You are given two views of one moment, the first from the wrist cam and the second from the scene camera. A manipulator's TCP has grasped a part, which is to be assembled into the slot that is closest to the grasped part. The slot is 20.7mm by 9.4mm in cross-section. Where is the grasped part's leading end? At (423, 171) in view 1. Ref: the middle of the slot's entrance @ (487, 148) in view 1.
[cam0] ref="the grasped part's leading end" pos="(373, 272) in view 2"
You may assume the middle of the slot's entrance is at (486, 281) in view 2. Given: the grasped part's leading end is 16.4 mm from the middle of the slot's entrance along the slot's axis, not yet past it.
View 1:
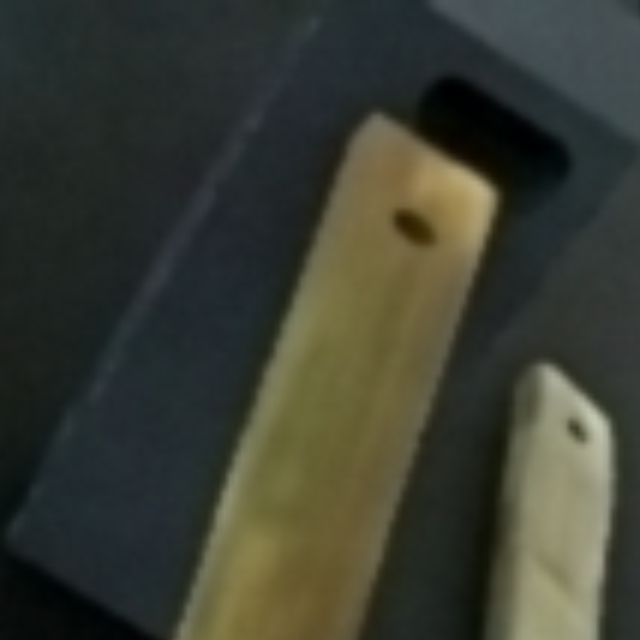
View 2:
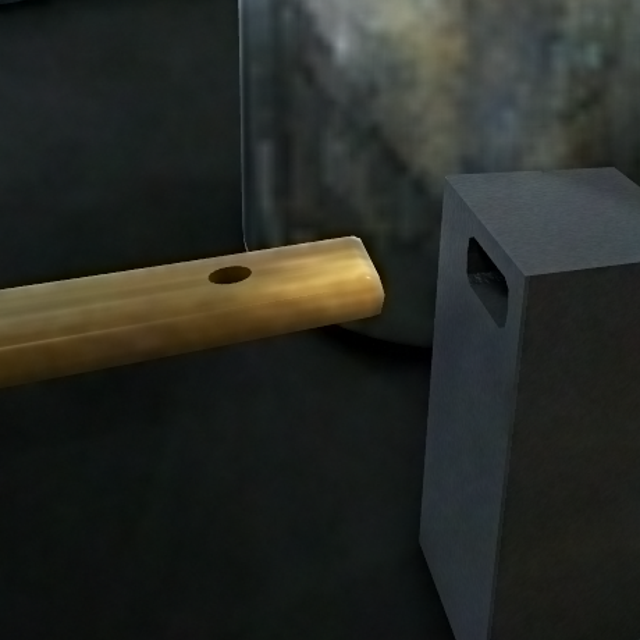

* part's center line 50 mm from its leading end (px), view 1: (346, 396)
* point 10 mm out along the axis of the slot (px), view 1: (478, 182)
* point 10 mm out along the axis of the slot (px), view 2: (425, 288)
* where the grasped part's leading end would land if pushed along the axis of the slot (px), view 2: (472, 261)
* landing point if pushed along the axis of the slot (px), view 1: (440, 115)
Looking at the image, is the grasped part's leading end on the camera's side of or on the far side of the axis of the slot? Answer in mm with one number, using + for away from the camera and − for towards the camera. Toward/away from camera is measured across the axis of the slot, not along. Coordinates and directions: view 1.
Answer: -2.8
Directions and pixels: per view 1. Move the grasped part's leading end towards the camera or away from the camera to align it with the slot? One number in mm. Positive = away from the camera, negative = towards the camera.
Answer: 2.8
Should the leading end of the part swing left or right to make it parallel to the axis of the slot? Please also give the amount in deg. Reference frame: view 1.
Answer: left, 1.2°
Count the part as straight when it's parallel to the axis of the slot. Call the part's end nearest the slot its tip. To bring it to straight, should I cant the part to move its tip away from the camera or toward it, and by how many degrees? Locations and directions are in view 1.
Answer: Tip away from the camera, 3.5°
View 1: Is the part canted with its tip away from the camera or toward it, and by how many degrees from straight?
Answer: Tip toward the camera, 3.5°
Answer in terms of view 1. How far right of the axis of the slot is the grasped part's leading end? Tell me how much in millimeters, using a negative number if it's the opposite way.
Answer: -6.6
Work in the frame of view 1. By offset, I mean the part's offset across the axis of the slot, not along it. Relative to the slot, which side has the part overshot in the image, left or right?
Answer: Left
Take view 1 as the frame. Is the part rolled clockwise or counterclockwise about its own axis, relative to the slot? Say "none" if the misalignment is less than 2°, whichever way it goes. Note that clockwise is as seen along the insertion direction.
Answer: none
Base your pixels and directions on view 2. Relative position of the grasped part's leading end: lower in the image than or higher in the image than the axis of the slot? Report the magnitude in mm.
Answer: higher, 3.6 mm
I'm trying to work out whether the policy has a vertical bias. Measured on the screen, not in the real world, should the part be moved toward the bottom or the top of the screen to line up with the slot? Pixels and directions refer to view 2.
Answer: Bottom
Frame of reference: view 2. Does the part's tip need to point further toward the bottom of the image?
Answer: Yes
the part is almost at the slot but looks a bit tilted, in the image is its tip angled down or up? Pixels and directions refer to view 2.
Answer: its tip is angled up.
